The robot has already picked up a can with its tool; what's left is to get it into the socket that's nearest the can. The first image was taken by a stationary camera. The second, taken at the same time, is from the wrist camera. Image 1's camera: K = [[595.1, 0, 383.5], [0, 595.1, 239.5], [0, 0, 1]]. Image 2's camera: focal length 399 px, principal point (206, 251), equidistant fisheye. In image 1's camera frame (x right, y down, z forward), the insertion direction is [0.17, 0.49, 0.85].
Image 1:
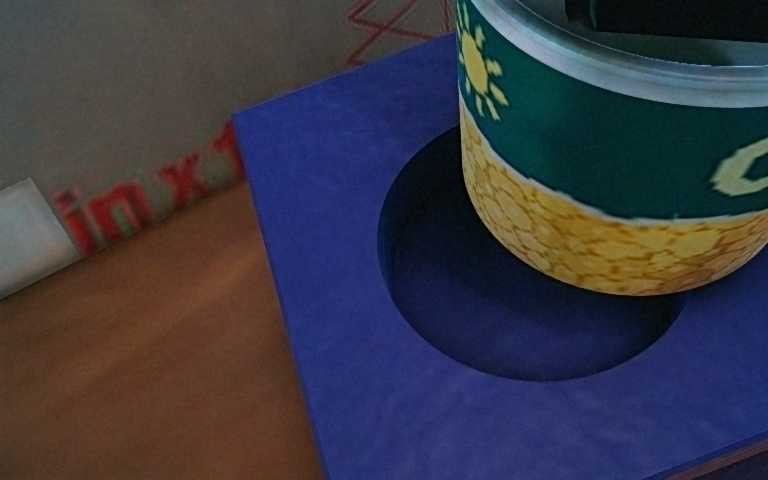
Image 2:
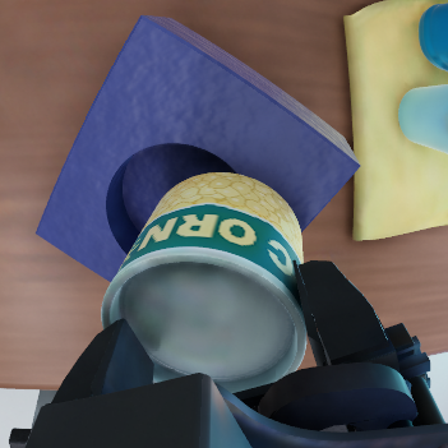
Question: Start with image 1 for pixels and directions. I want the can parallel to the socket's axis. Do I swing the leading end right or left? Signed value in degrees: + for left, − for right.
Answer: -2
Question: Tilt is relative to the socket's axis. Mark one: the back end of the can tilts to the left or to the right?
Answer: right
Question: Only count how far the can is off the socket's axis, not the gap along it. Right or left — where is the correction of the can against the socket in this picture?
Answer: Left
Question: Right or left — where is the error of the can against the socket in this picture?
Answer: Right
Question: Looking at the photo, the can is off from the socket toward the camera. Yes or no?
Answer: No
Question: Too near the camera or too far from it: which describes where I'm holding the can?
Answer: Too far from it.
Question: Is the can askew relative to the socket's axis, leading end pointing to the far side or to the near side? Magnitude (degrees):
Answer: 0 deg
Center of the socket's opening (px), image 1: (529, 228)
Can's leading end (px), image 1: (616, 157)
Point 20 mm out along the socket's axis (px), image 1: (533, 173)
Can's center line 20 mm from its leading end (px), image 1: (637, 91)
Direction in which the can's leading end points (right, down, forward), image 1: [0.15, 0.48, 0.87]
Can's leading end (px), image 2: (224, 243)
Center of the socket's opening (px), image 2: (177, 217)
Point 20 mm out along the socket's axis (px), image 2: (165, 240)
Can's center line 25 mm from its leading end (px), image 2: (216, 278)
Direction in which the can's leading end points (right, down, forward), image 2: [0.16, -0.54, 0.83]
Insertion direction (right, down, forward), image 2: [0.17, -0.51, 0.84]
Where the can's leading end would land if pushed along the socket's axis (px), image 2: (226, 236)
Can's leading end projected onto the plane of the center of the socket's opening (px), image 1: (612, 173)
